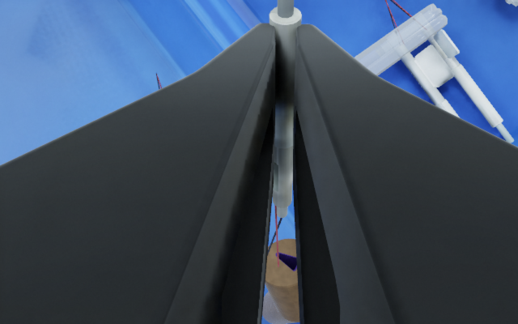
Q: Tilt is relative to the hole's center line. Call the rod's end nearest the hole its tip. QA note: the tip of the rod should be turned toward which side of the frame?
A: Right
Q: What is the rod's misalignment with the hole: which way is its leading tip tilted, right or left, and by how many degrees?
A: Left, 11.4 degrees
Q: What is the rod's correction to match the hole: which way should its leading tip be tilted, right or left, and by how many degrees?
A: Right, 11.4 degrees
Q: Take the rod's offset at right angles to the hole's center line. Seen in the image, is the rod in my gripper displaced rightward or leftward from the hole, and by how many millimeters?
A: Leftward, 4 mm
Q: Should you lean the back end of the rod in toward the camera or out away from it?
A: away
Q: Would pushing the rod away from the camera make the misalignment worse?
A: No
